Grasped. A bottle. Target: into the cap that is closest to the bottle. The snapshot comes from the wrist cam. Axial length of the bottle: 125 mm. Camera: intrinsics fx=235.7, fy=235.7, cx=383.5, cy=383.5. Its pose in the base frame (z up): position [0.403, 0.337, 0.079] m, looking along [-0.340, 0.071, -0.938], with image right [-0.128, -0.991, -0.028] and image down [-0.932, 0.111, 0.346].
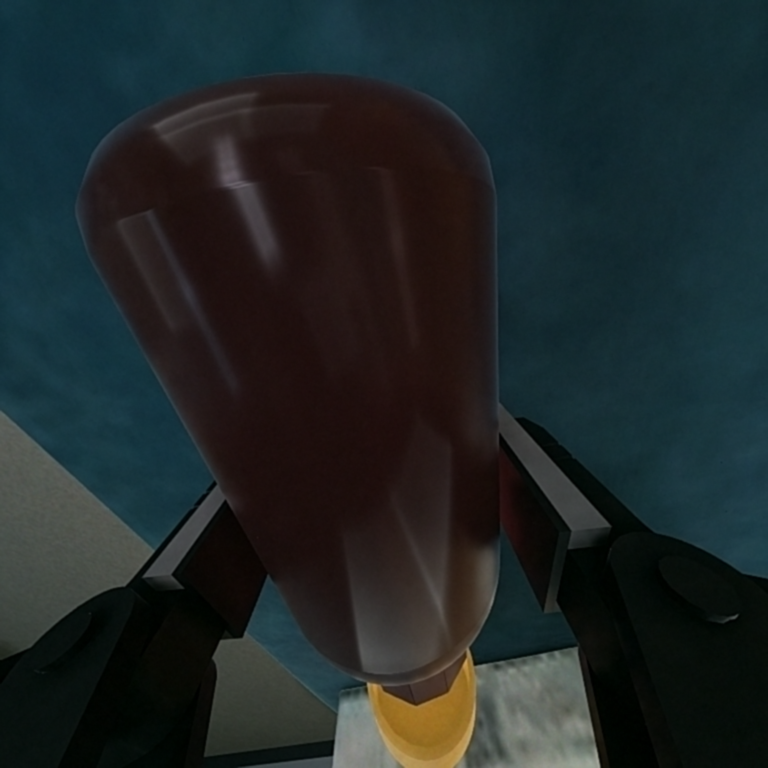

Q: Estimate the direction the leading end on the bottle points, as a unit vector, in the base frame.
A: [-1.00, -0.05, -0.02]

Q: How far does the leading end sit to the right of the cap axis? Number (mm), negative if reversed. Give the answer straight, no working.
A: 0

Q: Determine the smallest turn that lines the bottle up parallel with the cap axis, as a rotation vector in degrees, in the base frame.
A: [0, 1, -3]

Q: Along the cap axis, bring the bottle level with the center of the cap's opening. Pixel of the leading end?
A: (419, 667)

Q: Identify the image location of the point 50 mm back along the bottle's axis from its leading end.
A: (387, 518)

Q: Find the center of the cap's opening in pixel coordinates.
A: (418, 661)

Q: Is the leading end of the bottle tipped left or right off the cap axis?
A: right

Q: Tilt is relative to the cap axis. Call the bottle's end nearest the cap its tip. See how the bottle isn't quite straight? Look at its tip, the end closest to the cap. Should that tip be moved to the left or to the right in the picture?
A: Left

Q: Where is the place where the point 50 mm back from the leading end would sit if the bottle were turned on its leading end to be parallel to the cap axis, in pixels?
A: (397, 514)

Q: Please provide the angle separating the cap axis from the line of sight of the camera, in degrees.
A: 20°

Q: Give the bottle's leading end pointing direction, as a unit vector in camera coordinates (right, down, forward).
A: [0.18, 0.92, 0.36]

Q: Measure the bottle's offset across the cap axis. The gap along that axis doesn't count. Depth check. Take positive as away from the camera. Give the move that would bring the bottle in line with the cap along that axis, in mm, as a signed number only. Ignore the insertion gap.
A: +2

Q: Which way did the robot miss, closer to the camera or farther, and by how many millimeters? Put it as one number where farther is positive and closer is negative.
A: -2 mm

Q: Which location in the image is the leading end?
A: (412, 619)

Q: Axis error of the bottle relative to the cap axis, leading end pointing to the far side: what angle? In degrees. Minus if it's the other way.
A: +1

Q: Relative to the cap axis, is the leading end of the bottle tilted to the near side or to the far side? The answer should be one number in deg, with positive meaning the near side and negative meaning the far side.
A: -1

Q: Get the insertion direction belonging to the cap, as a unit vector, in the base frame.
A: [-1.00, 0.00, 0.00]

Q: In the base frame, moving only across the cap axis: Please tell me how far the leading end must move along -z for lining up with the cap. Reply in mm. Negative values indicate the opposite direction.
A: +2

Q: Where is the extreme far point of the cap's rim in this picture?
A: (410, 604)
